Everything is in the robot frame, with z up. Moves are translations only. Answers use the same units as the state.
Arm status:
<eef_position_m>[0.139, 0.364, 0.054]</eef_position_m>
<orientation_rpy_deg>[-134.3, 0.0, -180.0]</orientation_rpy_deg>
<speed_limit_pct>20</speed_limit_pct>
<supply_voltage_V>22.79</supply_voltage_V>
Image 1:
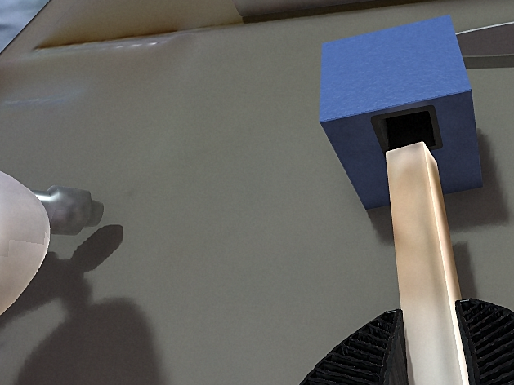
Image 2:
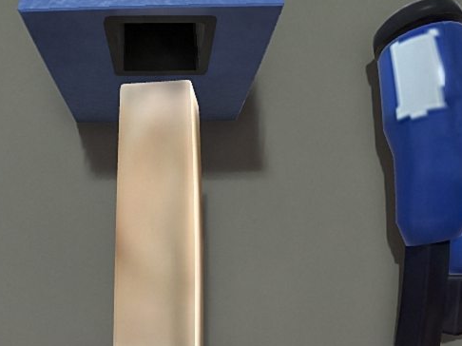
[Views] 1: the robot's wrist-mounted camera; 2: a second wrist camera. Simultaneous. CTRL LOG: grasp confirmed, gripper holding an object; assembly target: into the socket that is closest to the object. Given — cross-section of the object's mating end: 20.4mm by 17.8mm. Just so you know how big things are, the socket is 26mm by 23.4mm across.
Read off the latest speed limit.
20%
